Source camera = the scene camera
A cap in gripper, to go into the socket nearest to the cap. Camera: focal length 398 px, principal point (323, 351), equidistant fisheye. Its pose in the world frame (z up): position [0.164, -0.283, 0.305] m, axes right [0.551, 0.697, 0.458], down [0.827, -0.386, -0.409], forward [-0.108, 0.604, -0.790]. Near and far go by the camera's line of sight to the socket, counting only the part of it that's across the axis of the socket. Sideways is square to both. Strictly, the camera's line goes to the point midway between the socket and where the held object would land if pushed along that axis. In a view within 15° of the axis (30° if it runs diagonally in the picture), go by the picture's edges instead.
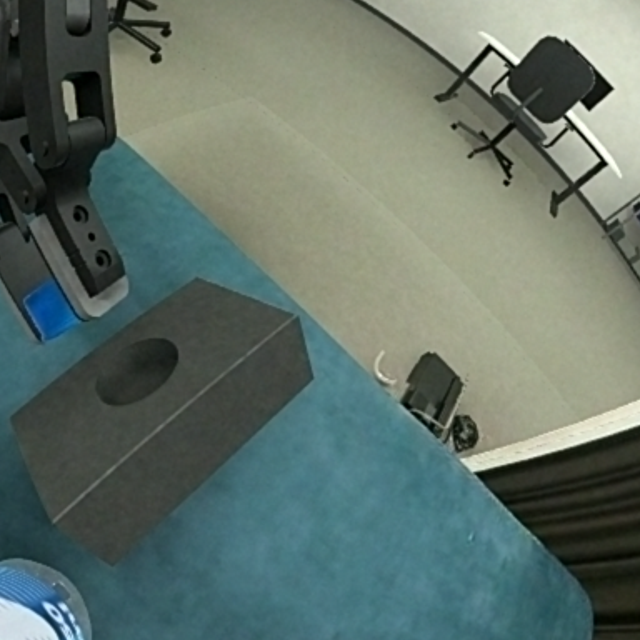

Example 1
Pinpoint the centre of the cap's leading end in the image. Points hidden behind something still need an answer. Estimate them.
(79, 318)

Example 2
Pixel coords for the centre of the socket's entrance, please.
(135, 369)

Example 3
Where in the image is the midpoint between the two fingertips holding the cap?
(71, 305)

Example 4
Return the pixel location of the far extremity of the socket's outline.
(122, 349)

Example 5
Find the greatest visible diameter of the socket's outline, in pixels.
93 px

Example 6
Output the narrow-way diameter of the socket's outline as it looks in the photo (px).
53 px

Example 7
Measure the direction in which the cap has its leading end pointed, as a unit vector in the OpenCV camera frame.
[0.38, 0.81, 0.44]

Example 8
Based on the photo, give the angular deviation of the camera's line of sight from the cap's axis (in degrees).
86 deg

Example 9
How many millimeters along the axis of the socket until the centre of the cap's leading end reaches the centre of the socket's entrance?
20 mm

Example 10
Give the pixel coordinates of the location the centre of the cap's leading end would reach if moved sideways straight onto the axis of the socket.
(110, 324)

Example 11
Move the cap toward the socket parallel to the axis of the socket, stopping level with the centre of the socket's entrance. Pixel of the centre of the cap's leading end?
(103, 359)

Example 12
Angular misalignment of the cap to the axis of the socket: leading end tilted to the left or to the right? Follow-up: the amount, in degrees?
right, 2 deg

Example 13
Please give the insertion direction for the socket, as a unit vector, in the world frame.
[0.63, 0.22, -0.75]

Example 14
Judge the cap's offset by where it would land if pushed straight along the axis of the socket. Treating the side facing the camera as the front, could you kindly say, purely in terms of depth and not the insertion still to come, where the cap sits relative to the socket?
Behind it

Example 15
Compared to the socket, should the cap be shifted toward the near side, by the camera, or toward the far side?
Toward the near side, 19 mm.

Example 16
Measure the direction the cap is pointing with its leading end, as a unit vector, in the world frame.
[0.84, 0.22, -0.51]

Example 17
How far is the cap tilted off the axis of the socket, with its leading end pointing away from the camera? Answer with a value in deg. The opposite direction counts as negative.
-18
